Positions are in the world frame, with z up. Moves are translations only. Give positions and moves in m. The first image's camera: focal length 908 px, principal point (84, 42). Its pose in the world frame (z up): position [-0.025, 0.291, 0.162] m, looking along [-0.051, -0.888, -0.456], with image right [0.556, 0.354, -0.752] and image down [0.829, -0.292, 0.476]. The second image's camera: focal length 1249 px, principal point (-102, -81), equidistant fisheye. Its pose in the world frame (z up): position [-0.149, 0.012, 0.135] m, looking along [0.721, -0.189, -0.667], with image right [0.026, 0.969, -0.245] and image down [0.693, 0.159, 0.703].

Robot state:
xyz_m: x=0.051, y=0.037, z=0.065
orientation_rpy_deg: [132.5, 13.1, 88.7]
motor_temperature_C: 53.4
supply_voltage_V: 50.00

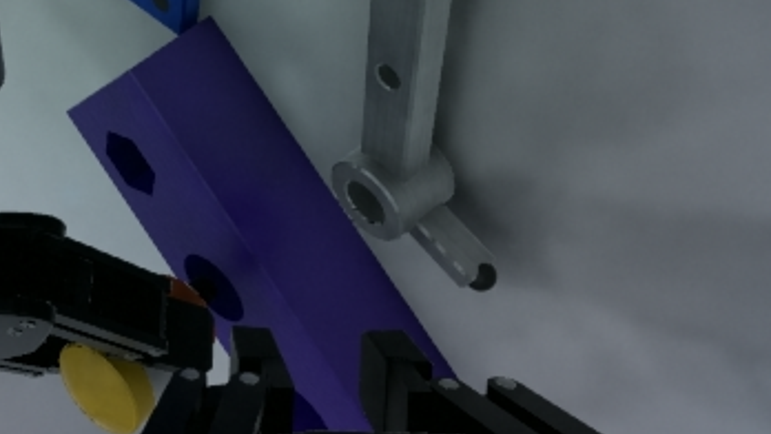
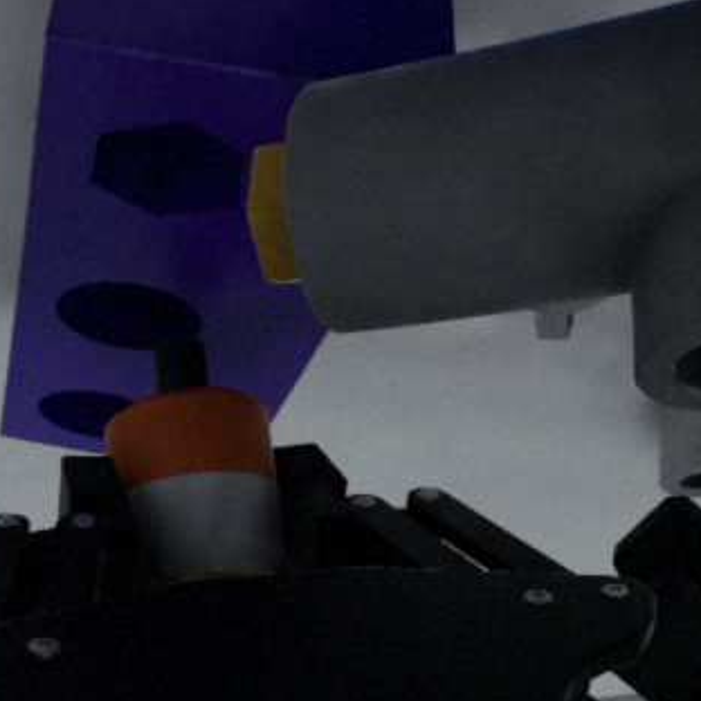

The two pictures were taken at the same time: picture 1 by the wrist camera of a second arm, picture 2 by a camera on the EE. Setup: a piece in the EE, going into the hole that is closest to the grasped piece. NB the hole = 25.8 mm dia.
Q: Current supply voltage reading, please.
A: 50.00 V

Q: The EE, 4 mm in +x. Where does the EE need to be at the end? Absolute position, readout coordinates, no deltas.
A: x=0.055, y=0.037, z=0.065
